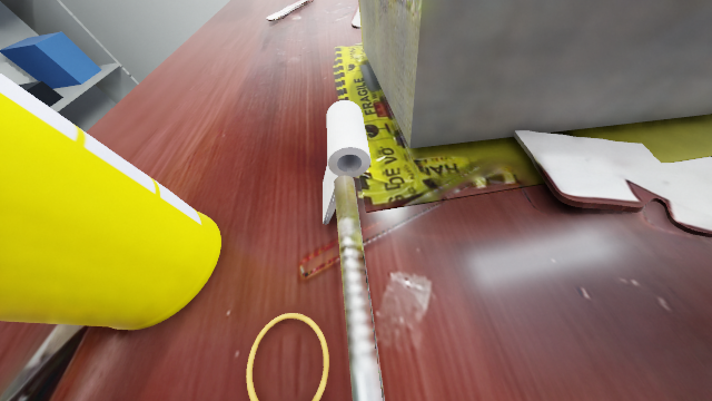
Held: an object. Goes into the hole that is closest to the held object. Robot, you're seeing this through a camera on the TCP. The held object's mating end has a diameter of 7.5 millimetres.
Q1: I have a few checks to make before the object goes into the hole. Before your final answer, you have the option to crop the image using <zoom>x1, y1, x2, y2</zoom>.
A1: <zoom>270, 140, 420, 290</zoom>
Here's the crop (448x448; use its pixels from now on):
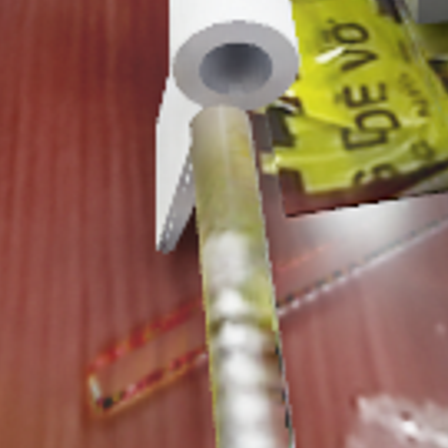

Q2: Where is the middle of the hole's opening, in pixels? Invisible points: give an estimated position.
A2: (236, 70)

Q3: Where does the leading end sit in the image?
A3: (219, 123)

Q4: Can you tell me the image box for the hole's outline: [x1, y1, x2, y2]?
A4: [199, 42, 272, 95]

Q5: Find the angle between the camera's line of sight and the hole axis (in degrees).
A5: 45 degrees

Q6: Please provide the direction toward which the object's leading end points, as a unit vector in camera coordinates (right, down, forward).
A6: [-0.13, -0.87, 0.47]

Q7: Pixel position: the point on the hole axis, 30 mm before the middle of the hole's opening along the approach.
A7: (257, 279)

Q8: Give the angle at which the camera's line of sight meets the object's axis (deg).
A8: 56 degrees

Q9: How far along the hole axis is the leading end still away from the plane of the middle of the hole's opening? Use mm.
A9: 9.1 mm

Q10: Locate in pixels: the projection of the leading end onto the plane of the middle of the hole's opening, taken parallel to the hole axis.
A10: (215, 69)

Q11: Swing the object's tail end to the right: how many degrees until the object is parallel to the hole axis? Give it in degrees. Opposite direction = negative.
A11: -2

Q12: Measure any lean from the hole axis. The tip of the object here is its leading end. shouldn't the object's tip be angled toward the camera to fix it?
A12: no

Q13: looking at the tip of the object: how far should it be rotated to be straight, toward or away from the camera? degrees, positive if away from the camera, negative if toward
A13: +6°
